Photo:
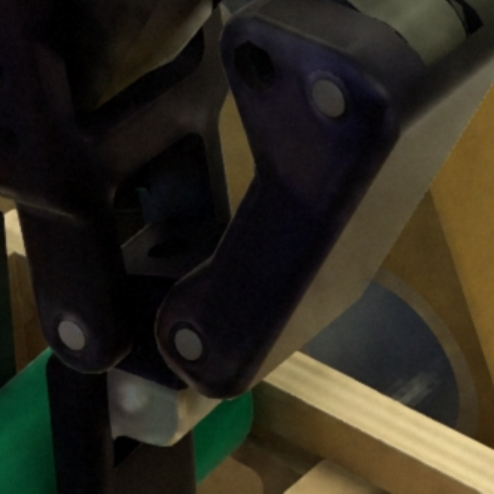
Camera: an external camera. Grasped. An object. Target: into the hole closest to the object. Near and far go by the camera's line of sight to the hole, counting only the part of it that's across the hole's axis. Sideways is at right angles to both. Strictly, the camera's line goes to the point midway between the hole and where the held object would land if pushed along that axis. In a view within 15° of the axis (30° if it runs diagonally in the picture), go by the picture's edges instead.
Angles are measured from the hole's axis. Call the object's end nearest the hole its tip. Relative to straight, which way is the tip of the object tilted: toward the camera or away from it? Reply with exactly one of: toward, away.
away
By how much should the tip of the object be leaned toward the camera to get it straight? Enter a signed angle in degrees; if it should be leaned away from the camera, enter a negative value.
3°
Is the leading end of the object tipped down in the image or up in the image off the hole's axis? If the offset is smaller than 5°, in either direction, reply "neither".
neither
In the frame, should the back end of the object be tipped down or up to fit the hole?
up
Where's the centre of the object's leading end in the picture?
(177, 367)
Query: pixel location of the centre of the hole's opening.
(379, 362)
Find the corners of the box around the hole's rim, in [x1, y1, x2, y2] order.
[302, 274, 459, 449]
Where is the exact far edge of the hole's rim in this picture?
(332, 397)
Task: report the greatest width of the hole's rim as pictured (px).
203 px
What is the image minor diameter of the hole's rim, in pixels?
118 px
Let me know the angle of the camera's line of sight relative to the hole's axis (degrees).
54°
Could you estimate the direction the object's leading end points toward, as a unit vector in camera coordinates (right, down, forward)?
[0.55, -0.48, 0.68]
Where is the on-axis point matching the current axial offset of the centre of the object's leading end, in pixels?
(239, 480)
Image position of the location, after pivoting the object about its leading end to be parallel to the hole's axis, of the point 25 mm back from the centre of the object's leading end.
(56, 461)
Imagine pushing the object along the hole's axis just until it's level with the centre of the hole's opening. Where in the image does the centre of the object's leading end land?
(321, 254)
